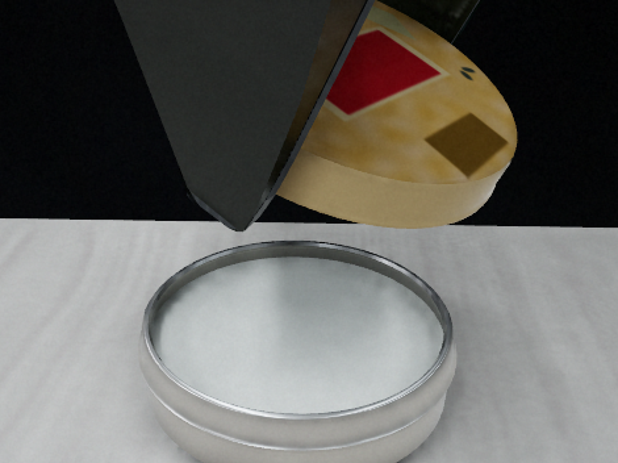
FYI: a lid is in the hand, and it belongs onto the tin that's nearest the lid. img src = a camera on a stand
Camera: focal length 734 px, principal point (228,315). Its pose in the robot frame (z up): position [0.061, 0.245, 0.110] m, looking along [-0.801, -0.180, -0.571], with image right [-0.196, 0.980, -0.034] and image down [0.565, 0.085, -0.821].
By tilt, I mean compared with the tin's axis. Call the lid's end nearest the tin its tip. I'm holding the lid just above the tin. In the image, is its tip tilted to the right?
No

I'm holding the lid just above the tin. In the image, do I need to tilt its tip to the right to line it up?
Yes

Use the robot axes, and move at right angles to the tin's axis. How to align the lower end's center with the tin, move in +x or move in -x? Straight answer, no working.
+x

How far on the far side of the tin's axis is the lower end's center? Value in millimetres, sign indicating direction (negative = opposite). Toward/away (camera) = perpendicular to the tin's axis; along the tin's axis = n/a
9.1

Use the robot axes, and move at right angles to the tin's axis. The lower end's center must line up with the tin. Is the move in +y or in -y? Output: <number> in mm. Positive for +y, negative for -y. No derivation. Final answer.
-4.6

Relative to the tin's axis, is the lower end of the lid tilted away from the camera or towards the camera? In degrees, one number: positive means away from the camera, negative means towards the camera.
10

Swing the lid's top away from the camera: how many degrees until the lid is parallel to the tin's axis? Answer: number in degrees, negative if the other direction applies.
10

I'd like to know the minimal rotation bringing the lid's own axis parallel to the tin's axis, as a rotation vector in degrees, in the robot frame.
[21, -8, 0]

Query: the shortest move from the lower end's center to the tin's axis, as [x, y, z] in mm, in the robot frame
[9.6, -4.6, 0.0]

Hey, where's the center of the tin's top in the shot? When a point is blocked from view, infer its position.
(294,313)

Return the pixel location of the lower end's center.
(328,104)

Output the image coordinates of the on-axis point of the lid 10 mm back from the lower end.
(349,58)

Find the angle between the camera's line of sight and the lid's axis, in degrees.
63°

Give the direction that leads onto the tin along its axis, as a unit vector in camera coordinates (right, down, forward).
[0.03, 0.82, 0.57]

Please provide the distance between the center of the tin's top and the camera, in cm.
16.0 cm

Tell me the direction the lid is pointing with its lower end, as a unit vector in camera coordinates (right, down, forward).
[-0.29, 0.65, 0.70]

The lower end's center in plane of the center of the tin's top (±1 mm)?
no

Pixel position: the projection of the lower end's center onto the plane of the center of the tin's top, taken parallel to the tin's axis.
(320,291)
